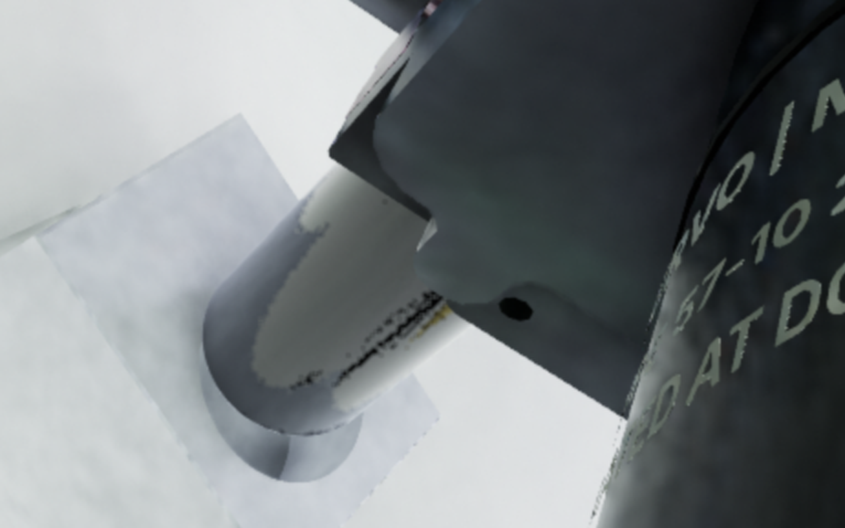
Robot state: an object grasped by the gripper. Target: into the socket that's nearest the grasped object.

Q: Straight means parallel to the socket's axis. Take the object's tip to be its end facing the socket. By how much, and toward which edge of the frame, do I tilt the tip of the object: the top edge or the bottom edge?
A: 9° toward the top edge

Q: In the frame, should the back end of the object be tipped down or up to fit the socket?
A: down

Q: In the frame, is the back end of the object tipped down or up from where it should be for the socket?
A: up

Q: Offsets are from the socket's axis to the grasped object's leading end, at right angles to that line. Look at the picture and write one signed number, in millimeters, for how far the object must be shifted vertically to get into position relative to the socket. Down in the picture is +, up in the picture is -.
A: +5.2 mm

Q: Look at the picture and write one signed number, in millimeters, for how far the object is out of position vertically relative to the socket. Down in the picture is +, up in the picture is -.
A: -5.2 mm

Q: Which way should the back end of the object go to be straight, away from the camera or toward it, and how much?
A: Away from the camera, 14 degrees.

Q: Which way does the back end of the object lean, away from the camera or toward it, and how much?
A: Toward the camera, 14 degrees.

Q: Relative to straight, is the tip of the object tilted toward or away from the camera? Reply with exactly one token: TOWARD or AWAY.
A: AWAY

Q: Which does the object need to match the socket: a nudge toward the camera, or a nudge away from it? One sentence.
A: It needs a nudge away from the camera.

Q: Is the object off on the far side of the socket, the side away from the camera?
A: No

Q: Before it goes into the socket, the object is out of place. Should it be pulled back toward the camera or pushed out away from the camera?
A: Pushed out
